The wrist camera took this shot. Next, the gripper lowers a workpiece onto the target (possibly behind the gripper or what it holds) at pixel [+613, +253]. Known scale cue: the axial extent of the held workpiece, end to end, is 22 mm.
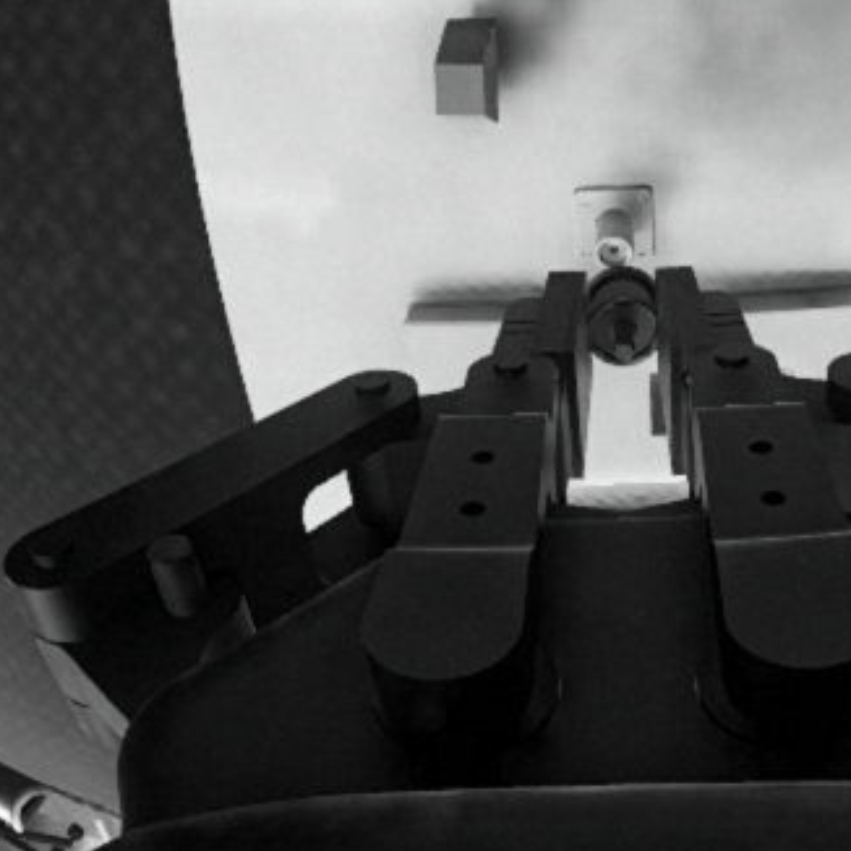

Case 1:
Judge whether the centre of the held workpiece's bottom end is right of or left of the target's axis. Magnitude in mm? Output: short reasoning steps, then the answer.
Leading end at (622, 299), target at (613, 253)
Gap along the axis ≈ 17.0 mm
Pushed straight on, it lands at (621, 261)
Its miss has a component of 7.7 px right
Scale that way ≈ 4.79 px/mm
Offset = 7.7 / 4.79 = 1.6 mm
Answer: right, 1.6 mm
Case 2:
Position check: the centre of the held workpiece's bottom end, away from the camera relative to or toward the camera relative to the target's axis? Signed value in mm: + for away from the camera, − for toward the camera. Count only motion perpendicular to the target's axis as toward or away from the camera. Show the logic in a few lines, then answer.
Leading end at (622, 299), target at (613, 253)
Gap along the axis ≈ 17.0 mm
Pushed straight on, it lands at (621, 261)
Its miss has a component of 7.9 px away from the camera
Scale that way ≈ 4.31 px/mm
Offset = 7.9 / 4.31 = 1.8 mm
Answer: +1.8
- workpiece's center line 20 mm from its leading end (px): (623, 347)
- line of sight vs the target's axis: 25 deg
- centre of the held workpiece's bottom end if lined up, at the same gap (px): (613, 291)
